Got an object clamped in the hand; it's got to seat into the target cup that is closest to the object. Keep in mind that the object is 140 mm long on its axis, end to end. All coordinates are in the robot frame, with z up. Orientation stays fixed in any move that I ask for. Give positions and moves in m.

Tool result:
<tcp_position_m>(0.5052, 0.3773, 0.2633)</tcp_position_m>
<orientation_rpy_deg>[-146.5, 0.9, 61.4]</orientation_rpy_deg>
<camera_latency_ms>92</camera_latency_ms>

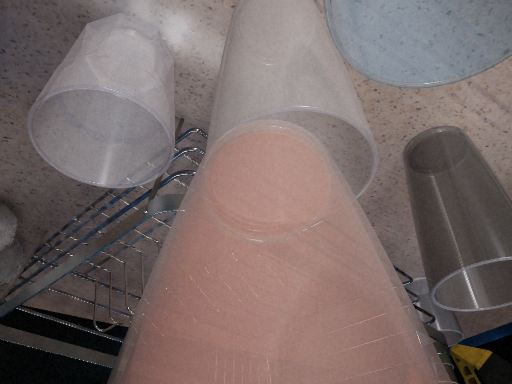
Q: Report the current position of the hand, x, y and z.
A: (0.5052, 0.3773, 0.2633)
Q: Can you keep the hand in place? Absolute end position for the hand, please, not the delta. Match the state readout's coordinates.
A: (0.5052, 0.3773, 0.2633)
